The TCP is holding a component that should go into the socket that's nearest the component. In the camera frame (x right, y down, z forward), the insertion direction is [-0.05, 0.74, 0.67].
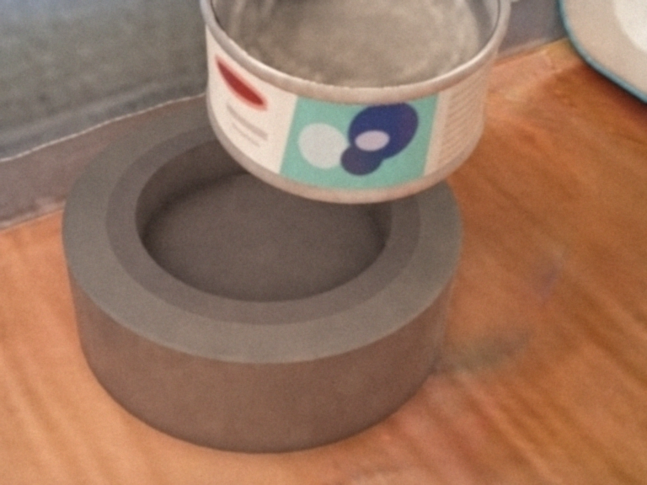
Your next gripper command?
Tilt the component's rear end 9 degrees away from the viewer, pivoting on its bottom. Move the component 1.9 cm to the left and 0.2 cm away from the viewer. Then guide it straight in.
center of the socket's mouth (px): (264, 210)
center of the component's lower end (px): (346, 100)
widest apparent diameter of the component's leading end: 277 px
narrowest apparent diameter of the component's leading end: 192 px
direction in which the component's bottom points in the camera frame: [-0.04, 0.62, 0.78]
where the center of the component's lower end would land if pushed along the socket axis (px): (336, 219)
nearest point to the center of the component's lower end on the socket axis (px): (266, 90)
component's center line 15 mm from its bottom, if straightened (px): (350, 45)
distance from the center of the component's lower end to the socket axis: 1.9 cm
